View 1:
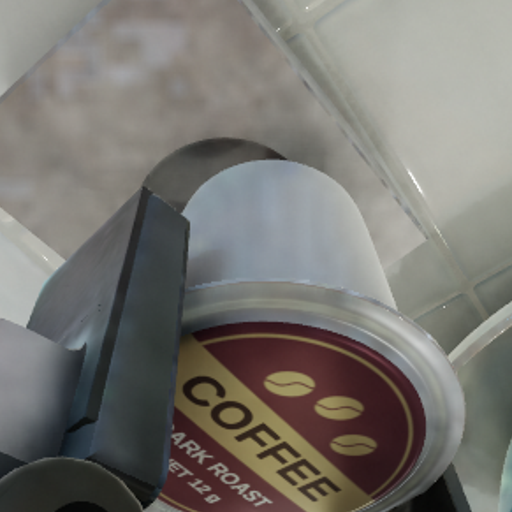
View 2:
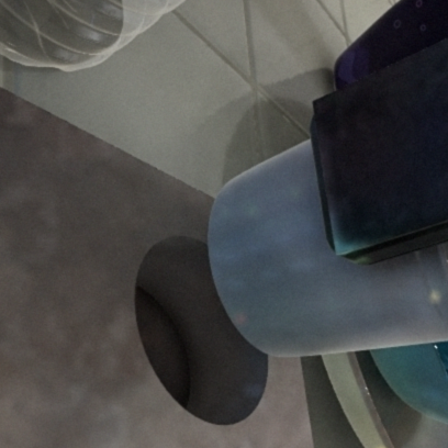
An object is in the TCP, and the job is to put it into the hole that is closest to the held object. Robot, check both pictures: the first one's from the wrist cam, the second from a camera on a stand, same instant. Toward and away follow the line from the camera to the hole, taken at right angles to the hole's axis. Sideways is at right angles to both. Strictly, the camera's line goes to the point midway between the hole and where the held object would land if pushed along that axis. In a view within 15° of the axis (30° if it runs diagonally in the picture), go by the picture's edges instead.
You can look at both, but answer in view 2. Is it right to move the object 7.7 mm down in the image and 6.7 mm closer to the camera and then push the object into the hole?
No. Swing the object's tail end 5° up in the image and 3° farther from the camera, pivoting on its leading end. Then make that move, and slide it straight in.
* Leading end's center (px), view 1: (271, 239)
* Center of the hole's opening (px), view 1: (225, 223)
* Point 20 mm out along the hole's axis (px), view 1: (225, 272)
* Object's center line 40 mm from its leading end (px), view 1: (268, 402)
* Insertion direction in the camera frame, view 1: [-0.08, -0.44, 0.89]
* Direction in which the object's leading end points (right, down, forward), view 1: [0.00, -0.49, 0.87]
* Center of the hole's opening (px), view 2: (210, 330)
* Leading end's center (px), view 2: (264, 269)
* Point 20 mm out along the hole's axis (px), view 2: (286, 302)
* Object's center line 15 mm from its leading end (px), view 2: (326, 252)
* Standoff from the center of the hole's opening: 14.1 mm
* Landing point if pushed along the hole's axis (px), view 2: (213, 290)
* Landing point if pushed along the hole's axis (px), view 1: (267, 207)

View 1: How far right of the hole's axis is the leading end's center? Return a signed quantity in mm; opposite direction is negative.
9.6

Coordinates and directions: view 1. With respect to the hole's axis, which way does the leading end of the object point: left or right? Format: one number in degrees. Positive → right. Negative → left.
5

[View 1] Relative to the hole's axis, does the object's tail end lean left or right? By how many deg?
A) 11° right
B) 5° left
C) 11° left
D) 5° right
B
